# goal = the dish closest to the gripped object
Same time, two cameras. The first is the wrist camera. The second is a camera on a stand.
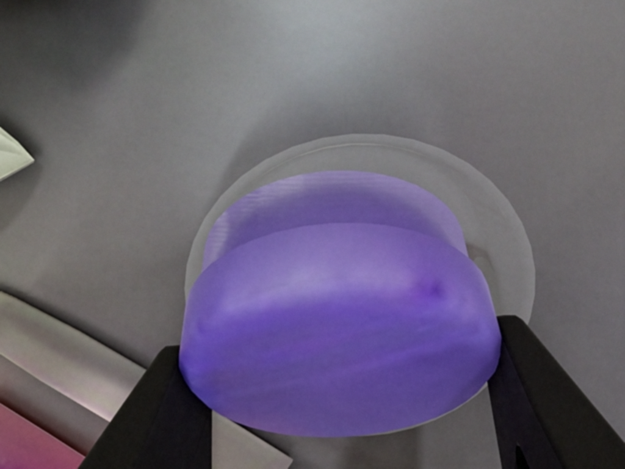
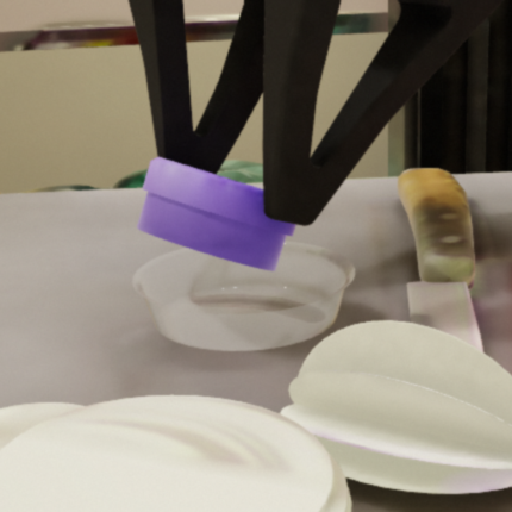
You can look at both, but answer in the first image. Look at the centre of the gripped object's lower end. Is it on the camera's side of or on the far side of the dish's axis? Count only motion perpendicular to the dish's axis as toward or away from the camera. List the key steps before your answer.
The first image: leading end at (333, 262), dish at (358, 302)
The second image: leading end at (206, 248), dish at (243, 274)
Let g be the gap along the axis, d the offset away from the first image's camera, and s the offset to the right in the first image
s ≈ -3.4 mm
In the first image it looks -6.2 mm out along the axis: 0.53 g + 0.85 d + 0.03 s = -6.2
In the second image it looks 6.9 mm out along the axis: 0.94 g + 0.2 d + 0.26 s = 6.9
Solving: g = 11.3 mm, d = -14.2 mm
So: Camera's side
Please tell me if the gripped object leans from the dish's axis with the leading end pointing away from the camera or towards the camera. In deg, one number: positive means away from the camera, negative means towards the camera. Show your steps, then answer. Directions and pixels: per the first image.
If it were straight, the gripped object would be seen about 28° from end-on
It's seen about 53° from end-on
Its tail end leans 53 - 28 = 25° away from the camera, so its leading end points towards the camera
So: -25
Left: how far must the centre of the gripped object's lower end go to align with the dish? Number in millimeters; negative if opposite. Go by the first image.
-3.4
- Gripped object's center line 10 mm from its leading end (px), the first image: (337, 321)
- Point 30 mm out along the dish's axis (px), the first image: (373, 426)
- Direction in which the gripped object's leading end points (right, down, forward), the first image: [-0.02, -0.76, 0.65]
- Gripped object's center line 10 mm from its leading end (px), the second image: (217, 211)
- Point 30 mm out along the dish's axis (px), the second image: (238, 165)
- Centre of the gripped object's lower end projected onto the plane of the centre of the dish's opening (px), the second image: (208, 290)
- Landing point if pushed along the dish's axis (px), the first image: (332, 230)
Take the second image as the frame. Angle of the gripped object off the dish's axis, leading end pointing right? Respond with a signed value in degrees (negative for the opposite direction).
-20
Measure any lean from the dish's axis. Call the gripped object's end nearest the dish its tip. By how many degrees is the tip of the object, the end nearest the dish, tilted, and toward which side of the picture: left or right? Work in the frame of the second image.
20° to the left
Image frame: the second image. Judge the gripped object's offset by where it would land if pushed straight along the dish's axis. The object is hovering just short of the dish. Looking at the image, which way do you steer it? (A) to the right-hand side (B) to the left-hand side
A
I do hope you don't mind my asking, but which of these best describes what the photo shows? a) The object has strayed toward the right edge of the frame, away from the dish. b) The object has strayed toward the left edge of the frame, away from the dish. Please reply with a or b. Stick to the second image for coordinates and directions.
b
